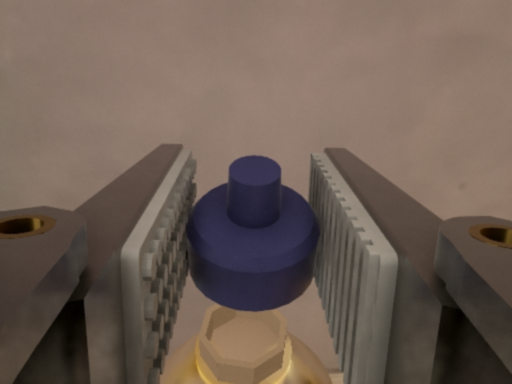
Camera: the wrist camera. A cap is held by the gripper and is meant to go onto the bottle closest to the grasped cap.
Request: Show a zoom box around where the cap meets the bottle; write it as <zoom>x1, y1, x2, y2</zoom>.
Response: <zoom>90, 84, 390, 384</zoom>
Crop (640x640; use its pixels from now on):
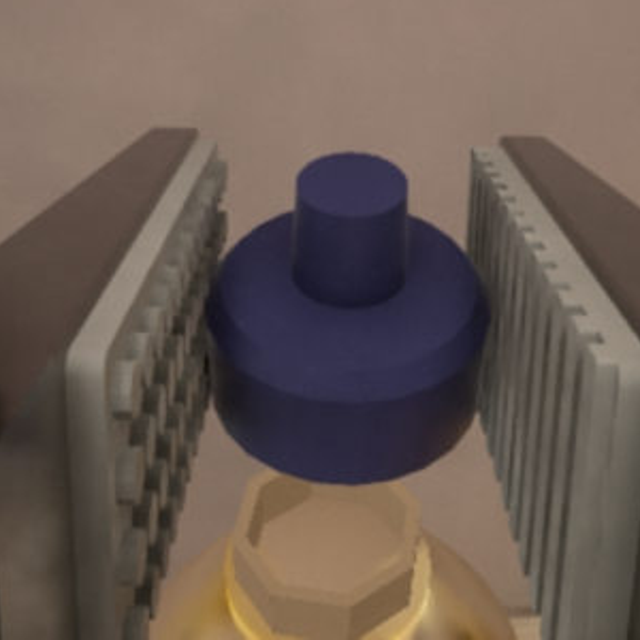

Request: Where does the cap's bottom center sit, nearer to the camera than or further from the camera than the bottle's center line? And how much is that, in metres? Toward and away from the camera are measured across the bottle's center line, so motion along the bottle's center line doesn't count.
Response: 0.0017 m further

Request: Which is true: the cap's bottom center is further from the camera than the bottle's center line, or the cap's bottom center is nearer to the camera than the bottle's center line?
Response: further

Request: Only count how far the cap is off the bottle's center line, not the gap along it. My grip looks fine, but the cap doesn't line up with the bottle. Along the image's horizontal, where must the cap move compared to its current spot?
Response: To the left of it.

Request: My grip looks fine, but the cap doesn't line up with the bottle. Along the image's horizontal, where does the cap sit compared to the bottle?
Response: To the right of it.
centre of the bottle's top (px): (328, 521)
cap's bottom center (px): (345, 377)
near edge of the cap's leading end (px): (345, 486)
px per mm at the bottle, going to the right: 9.7
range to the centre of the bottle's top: 11.2 cm
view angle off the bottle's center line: 36 deg
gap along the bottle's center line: 0.0195 m
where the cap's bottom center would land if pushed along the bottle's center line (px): (343, 508)
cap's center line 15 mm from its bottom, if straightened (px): (348, 252)
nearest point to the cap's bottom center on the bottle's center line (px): (328, 390)
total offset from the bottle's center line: 0.0023 m
